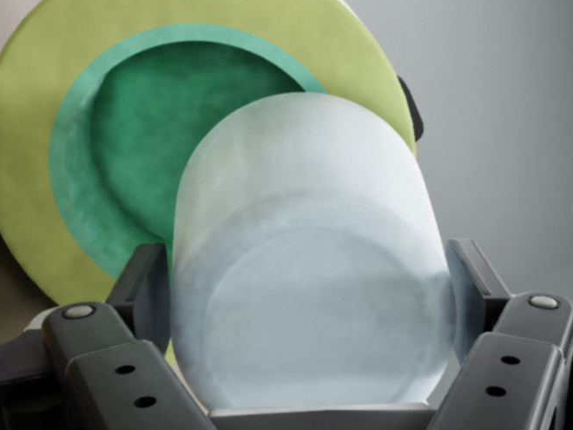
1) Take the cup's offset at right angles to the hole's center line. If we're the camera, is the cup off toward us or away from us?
away from us

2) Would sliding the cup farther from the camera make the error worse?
Yes

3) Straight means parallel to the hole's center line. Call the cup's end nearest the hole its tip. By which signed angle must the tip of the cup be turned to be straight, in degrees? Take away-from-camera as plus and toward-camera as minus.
-7°

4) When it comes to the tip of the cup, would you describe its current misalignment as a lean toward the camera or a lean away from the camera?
Away

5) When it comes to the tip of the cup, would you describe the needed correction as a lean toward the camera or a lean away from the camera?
Toward

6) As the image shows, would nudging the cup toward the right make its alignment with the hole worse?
Yes
